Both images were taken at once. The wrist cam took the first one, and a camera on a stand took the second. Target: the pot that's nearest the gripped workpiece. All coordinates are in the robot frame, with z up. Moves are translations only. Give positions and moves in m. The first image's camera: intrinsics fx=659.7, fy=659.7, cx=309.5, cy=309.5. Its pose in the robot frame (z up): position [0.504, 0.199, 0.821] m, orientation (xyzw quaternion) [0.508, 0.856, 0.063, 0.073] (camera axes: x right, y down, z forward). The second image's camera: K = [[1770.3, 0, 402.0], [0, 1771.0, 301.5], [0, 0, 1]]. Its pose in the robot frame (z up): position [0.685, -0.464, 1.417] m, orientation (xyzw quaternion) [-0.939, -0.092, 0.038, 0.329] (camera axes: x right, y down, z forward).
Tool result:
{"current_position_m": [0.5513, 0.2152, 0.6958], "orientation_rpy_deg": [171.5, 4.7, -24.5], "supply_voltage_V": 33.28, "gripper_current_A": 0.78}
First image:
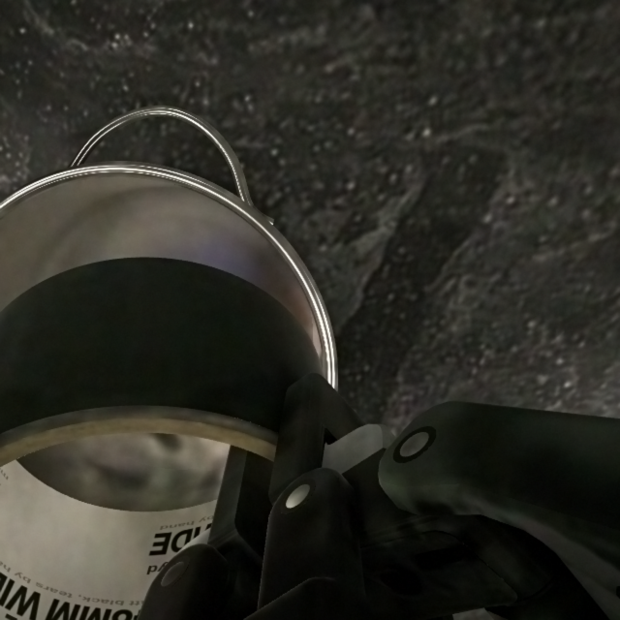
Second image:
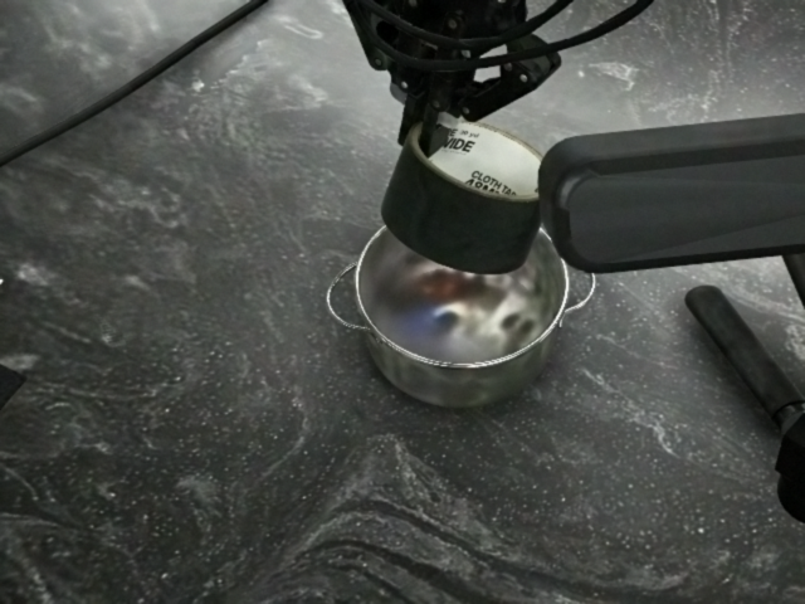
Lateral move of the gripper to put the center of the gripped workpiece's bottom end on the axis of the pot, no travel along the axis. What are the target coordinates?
[0.5581, 0.2012, 0.6958]

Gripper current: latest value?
0.78 A

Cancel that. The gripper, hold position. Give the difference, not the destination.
[0.0000, 0.0000, 0.0000]
